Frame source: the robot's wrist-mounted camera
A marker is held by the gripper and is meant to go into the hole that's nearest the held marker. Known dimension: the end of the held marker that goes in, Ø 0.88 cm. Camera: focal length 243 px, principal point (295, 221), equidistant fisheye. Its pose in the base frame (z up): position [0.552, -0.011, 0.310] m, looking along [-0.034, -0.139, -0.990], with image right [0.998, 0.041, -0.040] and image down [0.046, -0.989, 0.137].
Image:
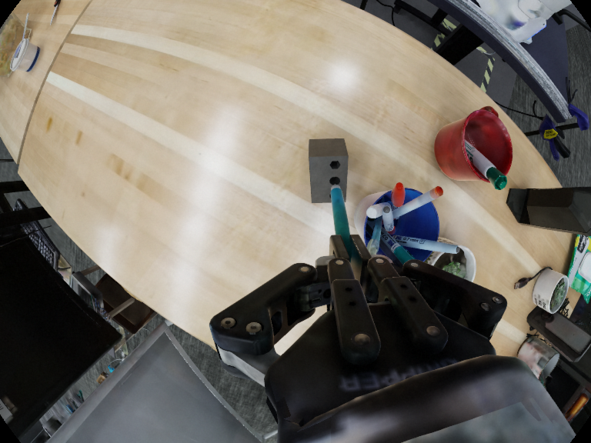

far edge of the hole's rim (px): (335, 185)
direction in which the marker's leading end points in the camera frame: [0.05, -0.63, 0.78]
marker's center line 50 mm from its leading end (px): (340, 216)
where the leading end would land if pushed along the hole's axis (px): (334, 178)
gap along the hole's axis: 9.7 mm

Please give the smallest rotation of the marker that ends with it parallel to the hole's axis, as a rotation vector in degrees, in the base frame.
[7, 0, 0]

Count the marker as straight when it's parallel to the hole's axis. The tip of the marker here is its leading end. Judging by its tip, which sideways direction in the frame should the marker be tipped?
Right
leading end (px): (335, 184)

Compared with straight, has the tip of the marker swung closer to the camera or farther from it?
farther

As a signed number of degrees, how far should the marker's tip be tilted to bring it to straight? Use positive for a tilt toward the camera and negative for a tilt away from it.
+7°
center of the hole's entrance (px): (334, 181)

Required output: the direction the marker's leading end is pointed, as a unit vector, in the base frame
[0.00, 0.51, -0.86]
